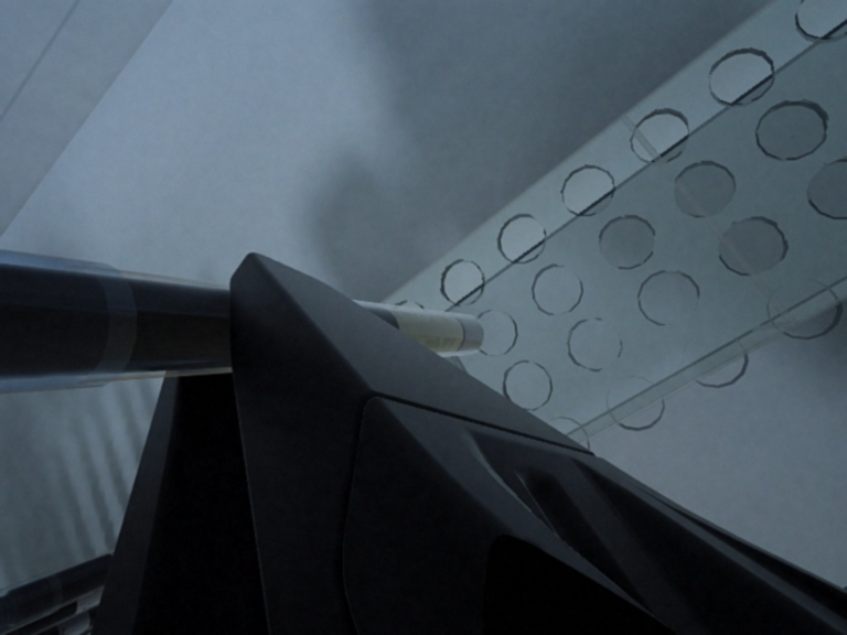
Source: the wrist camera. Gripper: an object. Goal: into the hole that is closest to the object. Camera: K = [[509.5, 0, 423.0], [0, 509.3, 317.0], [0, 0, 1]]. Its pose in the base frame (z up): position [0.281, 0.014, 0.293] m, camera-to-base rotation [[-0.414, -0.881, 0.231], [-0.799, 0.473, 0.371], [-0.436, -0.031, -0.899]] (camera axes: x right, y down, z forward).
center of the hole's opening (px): (492, 332)
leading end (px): (467, 334)
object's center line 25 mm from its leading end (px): (420, 333)
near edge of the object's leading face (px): (486, 335)
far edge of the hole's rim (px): (470, 332)
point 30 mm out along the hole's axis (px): (445, 332)
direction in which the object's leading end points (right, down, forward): [0.44, 0.04, 0.90]
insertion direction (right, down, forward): [0.44, 0.03, 0.90]
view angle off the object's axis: 21°
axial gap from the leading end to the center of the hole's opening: 11 mm
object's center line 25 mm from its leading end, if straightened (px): (420, 334)
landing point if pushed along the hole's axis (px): (482, 334)
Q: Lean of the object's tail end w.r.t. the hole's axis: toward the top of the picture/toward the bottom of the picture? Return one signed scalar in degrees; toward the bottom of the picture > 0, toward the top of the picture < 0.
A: -1
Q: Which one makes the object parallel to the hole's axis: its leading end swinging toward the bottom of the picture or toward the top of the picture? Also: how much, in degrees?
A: up, 1°
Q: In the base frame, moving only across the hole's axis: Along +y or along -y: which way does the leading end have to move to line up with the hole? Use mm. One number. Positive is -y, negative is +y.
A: 3
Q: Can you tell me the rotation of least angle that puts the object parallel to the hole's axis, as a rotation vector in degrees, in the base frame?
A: [0, -1, 0]
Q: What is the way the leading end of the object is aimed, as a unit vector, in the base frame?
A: [-0.01, 0.00, -1.00]
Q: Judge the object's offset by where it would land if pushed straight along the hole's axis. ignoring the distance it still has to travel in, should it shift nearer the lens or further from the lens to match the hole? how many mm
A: nearer the lens, 3 mm
